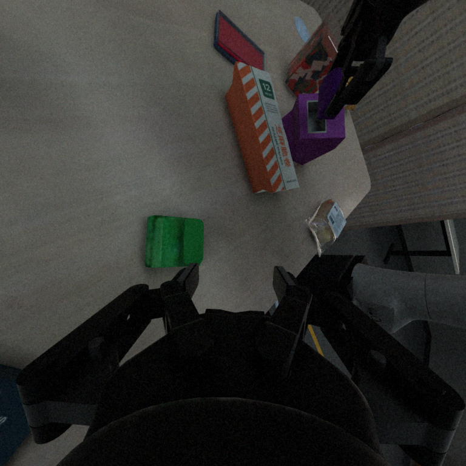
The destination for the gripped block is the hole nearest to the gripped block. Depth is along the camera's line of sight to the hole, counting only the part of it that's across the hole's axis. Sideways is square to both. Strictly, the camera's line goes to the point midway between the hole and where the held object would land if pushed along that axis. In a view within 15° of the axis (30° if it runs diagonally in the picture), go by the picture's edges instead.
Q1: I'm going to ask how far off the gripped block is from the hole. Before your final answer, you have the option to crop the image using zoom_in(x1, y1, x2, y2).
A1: zoom_in(280, 50, 380, 150)
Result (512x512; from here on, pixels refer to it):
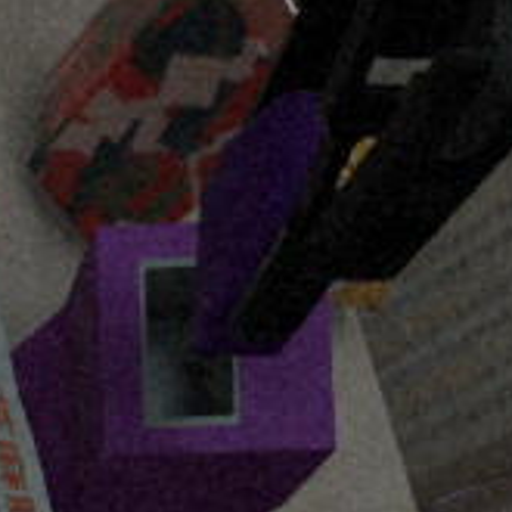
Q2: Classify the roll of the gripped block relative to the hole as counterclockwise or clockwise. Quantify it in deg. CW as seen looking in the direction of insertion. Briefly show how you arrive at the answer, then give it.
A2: Across its leading end, its midline runs from (194, 277) to (284, 278)
Matched to the hole, that would run from (194, 280) to (283, 274)
So it's rolled about 5° clockwise
So: 5° clockwise
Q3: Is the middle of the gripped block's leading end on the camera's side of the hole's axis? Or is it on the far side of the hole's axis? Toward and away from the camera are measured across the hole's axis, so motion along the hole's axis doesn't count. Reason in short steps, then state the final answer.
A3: Leading end at (238, 277), hole at (189, 340)
Gap along the axis ≈ 33.6 mm
Pushed straight in, it lands at (194, 352)
Its miss has a component of 7.8 px towards the camera
Scale that way ≈ 2.38 px/mm
Offset = 7.8 / 2.38 = 3.3 mm
So: Camera's side
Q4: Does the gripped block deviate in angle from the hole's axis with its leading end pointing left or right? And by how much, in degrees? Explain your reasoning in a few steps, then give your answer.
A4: Leading end at (238, 277)
30 mm back along its center line: (284, 195)
If it were straight, that would be at (287, 195)
The difference has a component of 2.7 px left
At about 3.1 px/mm, that's 2.7 / 3.1 = 0.9 mm
Its tail end leans asin(0.9 / 30) = 2° that way, so its leading end points right
So: 2° right
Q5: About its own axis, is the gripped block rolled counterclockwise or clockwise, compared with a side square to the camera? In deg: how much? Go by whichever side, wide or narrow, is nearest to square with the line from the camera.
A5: 24° counterclockwise
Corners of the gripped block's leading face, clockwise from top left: (198, 198), (288, 199), (279, 359), (189, 357)
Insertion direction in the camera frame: [0.06, 0.08, 0.99]
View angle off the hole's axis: 44°
